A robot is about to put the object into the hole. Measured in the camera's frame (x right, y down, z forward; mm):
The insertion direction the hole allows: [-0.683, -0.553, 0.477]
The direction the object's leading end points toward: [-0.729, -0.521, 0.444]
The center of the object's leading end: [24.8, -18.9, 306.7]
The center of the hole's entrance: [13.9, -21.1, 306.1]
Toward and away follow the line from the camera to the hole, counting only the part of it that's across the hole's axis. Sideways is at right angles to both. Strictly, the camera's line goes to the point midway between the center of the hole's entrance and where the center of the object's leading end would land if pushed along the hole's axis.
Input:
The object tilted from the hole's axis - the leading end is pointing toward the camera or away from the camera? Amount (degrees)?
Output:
2.4 degrees toward

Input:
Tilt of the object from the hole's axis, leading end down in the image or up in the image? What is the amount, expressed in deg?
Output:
2.9 degrees down

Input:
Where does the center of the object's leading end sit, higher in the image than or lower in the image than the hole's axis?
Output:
higher

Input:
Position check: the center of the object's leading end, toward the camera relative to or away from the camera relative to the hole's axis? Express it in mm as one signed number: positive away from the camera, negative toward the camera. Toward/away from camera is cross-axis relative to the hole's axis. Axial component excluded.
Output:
+5.8
